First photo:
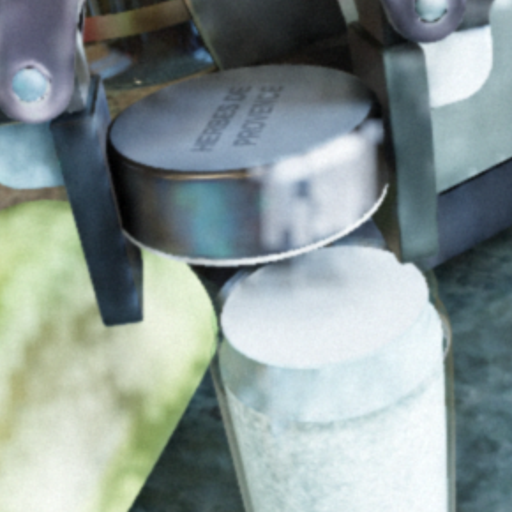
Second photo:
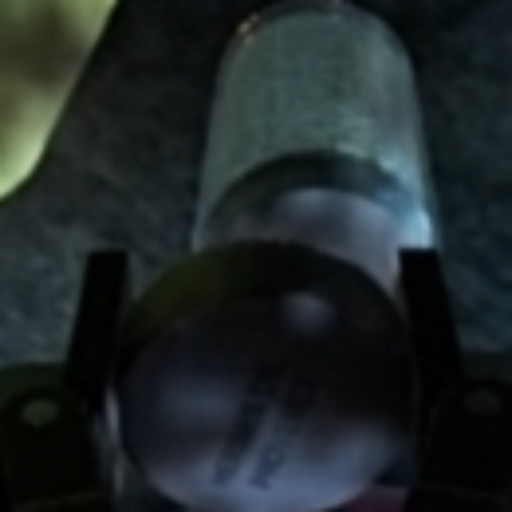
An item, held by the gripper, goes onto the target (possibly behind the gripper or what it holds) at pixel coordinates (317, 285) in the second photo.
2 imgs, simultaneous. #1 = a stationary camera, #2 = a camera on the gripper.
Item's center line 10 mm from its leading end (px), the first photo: (244, 136)
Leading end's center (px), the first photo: (251, 192)
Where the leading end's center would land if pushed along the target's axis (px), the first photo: (273, 301)
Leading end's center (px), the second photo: (262, 357)
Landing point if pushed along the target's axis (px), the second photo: (267, 275)
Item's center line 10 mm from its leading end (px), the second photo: (264, 399)
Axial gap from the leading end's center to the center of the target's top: 22.4 mm
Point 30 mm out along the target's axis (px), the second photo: (317, 399)
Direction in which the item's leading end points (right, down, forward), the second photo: [-0.04, -0.55, 0.83]
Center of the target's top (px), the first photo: (322, 296)
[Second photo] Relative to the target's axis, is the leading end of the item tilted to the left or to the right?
Left
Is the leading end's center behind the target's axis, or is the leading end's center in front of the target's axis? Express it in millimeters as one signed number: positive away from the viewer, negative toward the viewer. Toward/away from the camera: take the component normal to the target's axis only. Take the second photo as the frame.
-1.7
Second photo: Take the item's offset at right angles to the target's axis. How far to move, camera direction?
1.7 mm away from the camera.
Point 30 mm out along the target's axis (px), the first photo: (297, 143)
